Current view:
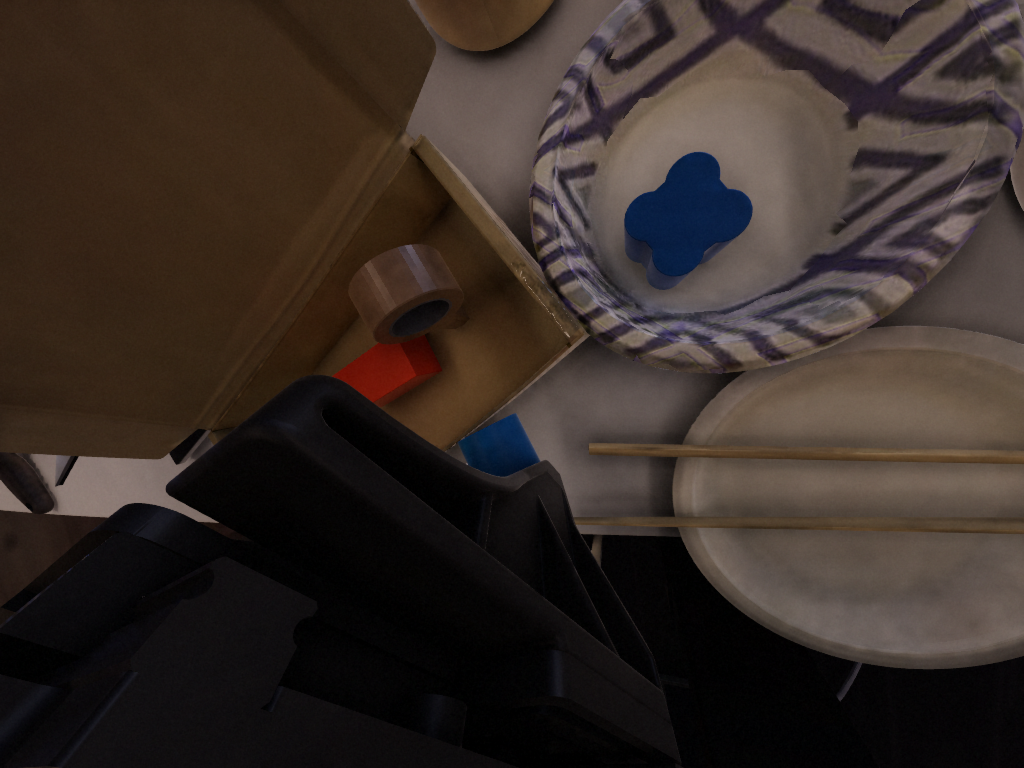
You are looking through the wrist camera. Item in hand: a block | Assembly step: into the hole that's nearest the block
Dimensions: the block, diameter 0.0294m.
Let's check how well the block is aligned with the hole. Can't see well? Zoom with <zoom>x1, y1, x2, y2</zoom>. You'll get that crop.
<zoom>330, 170, 640, 480</zoom>
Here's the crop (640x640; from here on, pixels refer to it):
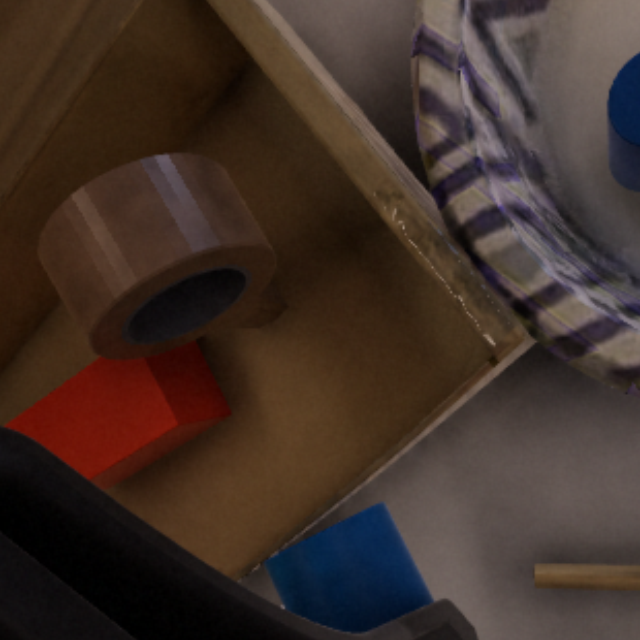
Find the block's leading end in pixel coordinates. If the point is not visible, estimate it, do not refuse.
(324, 530)
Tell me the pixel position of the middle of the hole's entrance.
(189, 307)
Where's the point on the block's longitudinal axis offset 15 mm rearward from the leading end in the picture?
(354, 593)
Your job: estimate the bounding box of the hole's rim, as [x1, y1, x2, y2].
[127, 269, 245, 342]
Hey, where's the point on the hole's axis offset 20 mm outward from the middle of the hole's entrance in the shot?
(231, 379)
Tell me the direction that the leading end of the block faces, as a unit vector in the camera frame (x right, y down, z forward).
[-0.45, -0.89, 0.10]
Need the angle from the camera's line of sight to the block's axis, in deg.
89.1°
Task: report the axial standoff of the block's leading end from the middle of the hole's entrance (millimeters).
61.5 mm
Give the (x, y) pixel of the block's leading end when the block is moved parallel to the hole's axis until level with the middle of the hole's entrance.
(185, 293)
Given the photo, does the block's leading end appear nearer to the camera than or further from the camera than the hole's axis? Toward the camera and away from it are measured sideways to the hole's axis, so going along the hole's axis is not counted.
nearer
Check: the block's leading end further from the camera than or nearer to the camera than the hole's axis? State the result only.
nearer
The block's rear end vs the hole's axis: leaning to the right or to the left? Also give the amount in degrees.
left, 4.1°
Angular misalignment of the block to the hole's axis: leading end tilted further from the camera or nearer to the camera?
further
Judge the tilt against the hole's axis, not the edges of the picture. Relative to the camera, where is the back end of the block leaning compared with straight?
Toward the camera
